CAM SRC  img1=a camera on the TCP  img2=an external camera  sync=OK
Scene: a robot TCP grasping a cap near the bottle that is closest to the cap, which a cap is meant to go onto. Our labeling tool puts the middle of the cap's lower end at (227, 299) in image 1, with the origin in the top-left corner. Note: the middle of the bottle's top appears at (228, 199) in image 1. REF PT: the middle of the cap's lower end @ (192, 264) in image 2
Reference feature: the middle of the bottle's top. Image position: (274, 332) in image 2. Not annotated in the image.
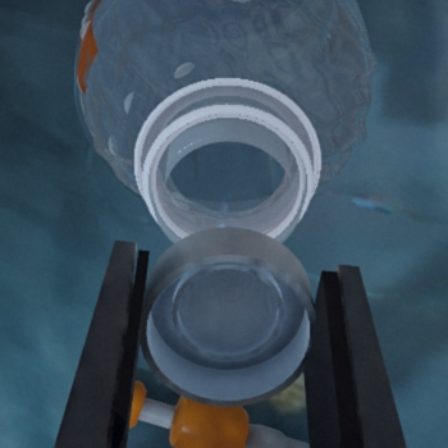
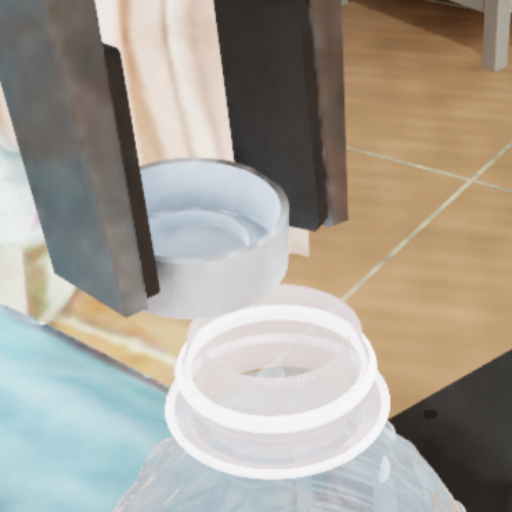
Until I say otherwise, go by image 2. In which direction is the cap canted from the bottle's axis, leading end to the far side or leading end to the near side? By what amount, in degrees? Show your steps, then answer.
Leading end at (192, 264)
10 mm back along its center line: (191, 217)
If it were straight, that would be at (188, 215)
The difference has a component of 1.5 px to the near side
At about 2.86 px/mm, that's 1.5 / 2.86 = 0.5 mm
Its back end leans asin(0.5 / 10) = 3° that way, so its leading end points to the far side
=> 3° to the far side
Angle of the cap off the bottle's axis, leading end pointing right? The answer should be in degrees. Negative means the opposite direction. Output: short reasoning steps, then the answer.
Leading end at (192, 264)
10 mm back along its center line: (191, 217)
If it were straight, that would be at (188, 215)
The difference has a component of 2.4 px right
At about 5.75 px/mm, that's 2.4 / 5.75 = 0.4 mm
Its back end leans asin(0.4 / 10) = 2° that way, so its leading end points left
=> -2
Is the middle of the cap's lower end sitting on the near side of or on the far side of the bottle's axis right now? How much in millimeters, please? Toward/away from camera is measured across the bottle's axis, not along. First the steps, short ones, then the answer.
Image 2: leading end at (192, 264), bottle at (274, 332)
Image 1: leading end at (227, 299), bottle at (228, 199)
Let g be the gap along the axis, d the offset away from image 2's camera, and s the offset to the right in image 2
s ≈ -13.5 mm
In image 2 it looks 12.8 mm out along the axis: 0.82 g + 0.58 d + 0.02 s = 12.8
In image 1 it looks -0.4 mm across the axis (right is positive): -0.68 d - 0.73 s = -0.4
Solving: g = 5.3 mm, d = 15.1 mm
=> 15.1 mm to the far side
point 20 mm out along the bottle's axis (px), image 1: (229, 254)
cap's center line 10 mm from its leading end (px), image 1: (228, 327)
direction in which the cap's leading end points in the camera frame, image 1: [0.00, -0.37, 0.93]
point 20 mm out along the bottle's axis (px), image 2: (269, 231)
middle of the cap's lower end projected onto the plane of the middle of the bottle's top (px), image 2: (194, 288)
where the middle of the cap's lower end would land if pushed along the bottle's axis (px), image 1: (227, 284)
